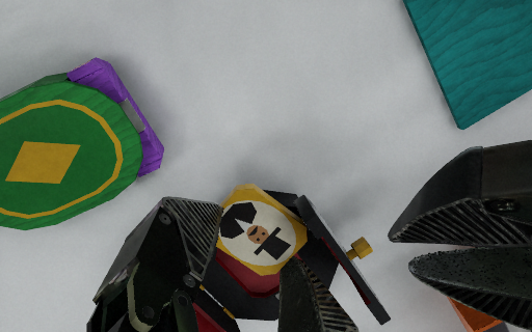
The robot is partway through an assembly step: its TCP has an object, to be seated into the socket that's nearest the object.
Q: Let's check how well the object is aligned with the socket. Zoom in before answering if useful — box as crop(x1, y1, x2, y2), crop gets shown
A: crop(100, 22, 410, 332)
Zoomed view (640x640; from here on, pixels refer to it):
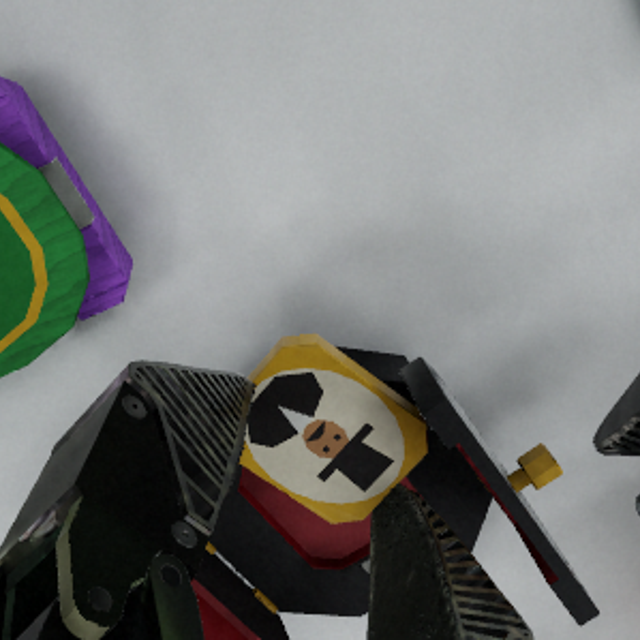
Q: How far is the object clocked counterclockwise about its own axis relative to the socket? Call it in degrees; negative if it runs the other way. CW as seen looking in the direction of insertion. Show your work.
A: Across its leading end, its midline runs from (250, 373) to (392, 473)
Matched to the socket, that would run from (270, 355) to (372, 488)
So it's rolled about 17° counterclockwise
Answer: 17
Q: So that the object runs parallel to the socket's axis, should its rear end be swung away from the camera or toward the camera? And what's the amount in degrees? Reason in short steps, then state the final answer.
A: If it were straight, the object would be seen about 37° from end-on
It's seen about 29° from end-on
Its rear end leans 37 - 29 = 8° toward the camera, so its leading end points away from the camera
Answer: 8° away
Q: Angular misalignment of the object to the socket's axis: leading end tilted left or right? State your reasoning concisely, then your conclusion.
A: Leading end at (323, 424)
10 mm back along its center line: (325, 444)
If it were straight, that would be at (327, 448)
The difference has a component of 1.4 px left
At about 4.01 px/mm, that's 1.4 / 4.01 = 0.3 mm
Its rear end leans asin(0.3 / 10) = 2° that way, so its leading end points right
Answer: right
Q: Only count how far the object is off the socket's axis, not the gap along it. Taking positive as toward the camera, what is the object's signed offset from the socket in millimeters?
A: +29.4 mm
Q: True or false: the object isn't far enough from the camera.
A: True
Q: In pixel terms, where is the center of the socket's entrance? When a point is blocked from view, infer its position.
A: (334, 498)
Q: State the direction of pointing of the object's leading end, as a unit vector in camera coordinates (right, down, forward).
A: [-0.07, -0.34, 0.94]
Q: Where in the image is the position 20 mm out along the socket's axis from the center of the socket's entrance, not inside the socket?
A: (343, 550)
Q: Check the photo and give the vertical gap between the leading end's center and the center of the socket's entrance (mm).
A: 4.3
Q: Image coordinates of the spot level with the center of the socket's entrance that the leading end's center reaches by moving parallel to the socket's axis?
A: (321, 415)
